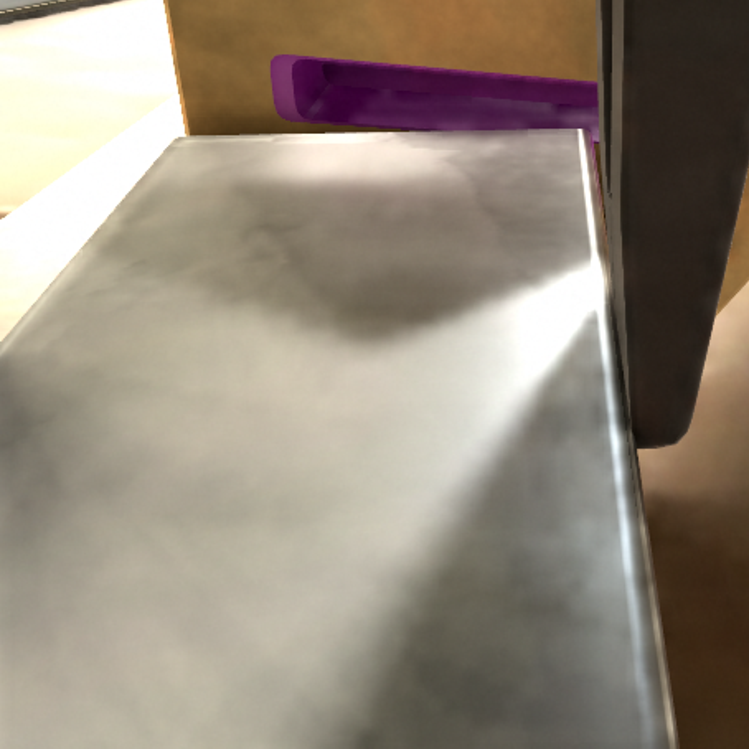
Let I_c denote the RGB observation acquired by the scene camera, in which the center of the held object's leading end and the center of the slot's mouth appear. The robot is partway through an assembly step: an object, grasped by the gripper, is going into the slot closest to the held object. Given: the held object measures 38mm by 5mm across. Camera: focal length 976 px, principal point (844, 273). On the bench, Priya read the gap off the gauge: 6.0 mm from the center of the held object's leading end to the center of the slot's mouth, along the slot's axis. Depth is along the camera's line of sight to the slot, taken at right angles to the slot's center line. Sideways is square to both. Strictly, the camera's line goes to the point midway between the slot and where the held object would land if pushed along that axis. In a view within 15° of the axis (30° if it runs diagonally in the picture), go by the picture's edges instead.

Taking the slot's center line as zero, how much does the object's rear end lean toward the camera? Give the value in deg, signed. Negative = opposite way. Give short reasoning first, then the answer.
If it were straight, the object would be seen about 25° from end-on
It's seen about 23° from end-on
Its rear end leans 25 - 23 = 2° toward the camera, so its leading end points away from the camera
Final answer: +2
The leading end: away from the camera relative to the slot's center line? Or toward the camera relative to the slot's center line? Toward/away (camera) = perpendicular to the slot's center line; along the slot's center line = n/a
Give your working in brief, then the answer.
Leading end at (394, 156), slot at (502, 105)
Gap along the axis ≈ 6.0 mm
Pushed straight in, it lands at (406, 133)
Its miss has a component of 61.2 px away from the camera
Scale that way ≈ 8.87 px/mm
Offset = 61.2 / 8.87 = 6.9 mm
Final answer: Away
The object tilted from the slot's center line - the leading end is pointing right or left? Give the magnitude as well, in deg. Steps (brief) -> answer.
Leading end at (394, 156)
50 mm back along its center line: (289, 493)
If it were straight, that would be at (221, 506)
The difference has a component of 59.7 px right
At about 20.2 px/mm, that's 59.7 / 20.2 = 3.0 mm
Its rear end leans asin(3.0 / 50) = 3° that way, so its leading end points left
Final answer: Left, 3°
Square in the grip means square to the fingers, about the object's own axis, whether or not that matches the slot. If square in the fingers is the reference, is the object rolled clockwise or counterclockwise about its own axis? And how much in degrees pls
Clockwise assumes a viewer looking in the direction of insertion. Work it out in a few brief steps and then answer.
Across its leading end, its midline runs from (173, 161) to (593, 151)
Square in the fingers, that would run from (175, 165) to (593, 147)
So it's rolled about 1° clockwise
Final answer: Clockwise, 1°
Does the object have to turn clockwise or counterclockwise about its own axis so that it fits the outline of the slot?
Clockwise
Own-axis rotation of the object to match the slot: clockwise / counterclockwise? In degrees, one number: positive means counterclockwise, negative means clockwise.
-5
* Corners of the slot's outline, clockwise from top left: (289, 57), (694, 93), (689, 148), (296, 119)
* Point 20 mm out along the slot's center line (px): (479, 184)
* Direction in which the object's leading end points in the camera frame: [-0.27, -0.48, 0.84]
